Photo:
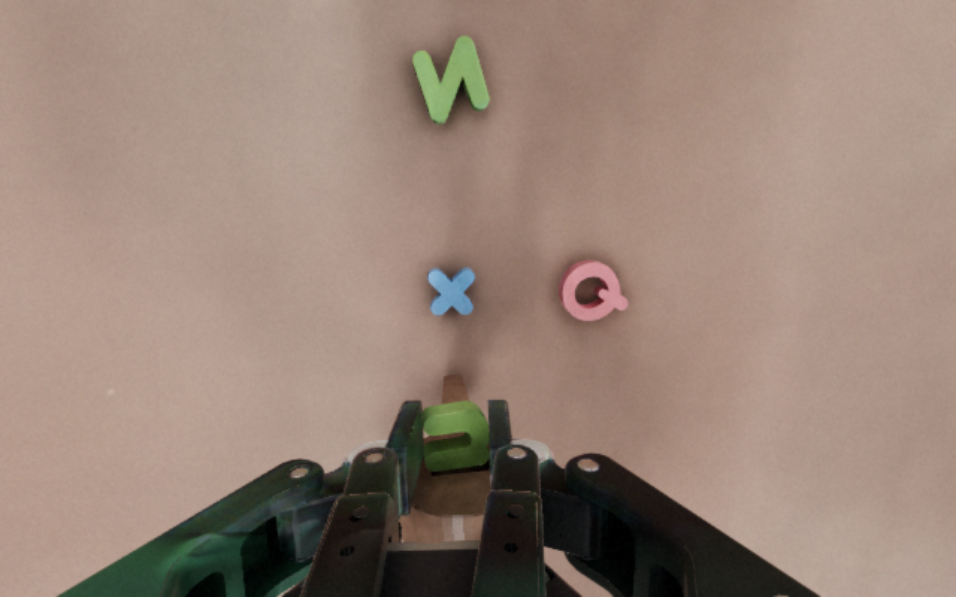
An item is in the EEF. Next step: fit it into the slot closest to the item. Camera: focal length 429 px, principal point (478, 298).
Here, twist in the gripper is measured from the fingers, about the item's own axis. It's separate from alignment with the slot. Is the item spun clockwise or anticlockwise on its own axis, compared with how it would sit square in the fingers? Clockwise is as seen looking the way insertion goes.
Anticlockwise

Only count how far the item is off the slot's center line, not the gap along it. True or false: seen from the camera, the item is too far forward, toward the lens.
True

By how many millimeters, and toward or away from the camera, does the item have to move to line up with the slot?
1.7 mm away from the camera.

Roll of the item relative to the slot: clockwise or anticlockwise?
Anticlockwise

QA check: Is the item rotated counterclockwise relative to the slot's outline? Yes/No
Yes

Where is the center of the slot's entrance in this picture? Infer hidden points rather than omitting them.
(462, 465)

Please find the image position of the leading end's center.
(458, 463)

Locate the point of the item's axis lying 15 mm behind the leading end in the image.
(455, 427)

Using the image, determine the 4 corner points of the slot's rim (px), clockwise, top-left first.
(429, 461), (493, 455), (496, 469), (429, 476)

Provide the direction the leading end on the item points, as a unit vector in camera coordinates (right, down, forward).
[0.07, 0.97, 0.23]

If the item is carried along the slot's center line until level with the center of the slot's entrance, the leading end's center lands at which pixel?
(458, 468)
